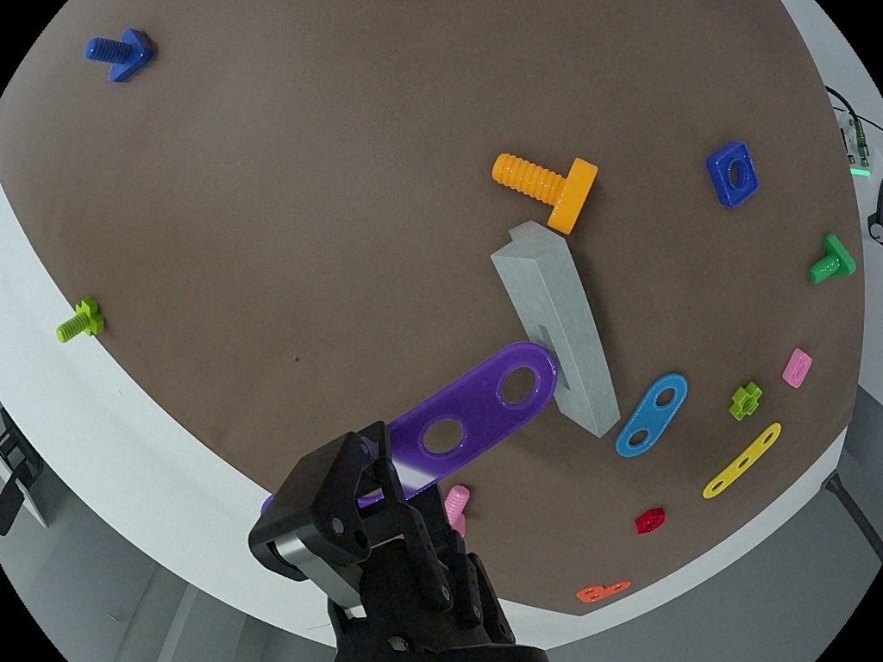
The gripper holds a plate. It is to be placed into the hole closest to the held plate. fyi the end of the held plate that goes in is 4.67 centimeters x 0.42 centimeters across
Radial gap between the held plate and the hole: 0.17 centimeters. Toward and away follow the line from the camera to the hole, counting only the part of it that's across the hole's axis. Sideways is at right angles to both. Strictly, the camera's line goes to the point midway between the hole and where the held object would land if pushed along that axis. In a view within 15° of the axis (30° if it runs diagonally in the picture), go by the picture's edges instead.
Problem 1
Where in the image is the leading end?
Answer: (553, 360)
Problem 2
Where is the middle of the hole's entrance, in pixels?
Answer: (555, 359)
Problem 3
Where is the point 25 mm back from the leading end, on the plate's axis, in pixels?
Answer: (520, 384)
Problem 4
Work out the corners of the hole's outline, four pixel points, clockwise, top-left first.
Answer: (537, 323), (545, 326), (571, 391), (563, 386)
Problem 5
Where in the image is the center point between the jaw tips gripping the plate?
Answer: (397, 459)
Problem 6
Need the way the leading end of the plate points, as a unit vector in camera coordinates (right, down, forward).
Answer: [0.84, -0.54, 0.10]
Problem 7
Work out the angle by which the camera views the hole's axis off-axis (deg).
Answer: 68
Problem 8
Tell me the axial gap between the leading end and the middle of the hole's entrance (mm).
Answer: 1.0
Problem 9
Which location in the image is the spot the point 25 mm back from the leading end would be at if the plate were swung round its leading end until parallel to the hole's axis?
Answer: (522, 385)
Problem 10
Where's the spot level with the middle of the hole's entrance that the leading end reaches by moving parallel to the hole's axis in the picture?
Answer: (555, 359)
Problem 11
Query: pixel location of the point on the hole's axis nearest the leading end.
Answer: (554, 360)
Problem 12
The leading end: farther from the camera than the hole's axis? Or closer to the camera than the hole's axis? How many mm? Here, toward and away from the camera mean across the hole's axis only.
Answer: 0.4 mm farther
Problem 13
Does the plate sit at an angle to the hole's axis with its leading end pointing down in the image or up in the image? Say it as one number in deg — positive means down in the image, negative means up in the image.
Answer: 3
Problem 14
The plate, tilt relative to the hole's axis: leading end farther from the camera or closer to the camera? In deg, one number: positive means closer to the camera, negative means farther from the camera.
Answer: 4
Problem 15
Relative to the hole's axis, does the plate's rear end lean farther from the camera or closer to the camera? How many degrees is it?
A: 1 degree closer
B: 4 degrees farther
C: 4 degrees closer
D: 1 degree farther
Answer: B
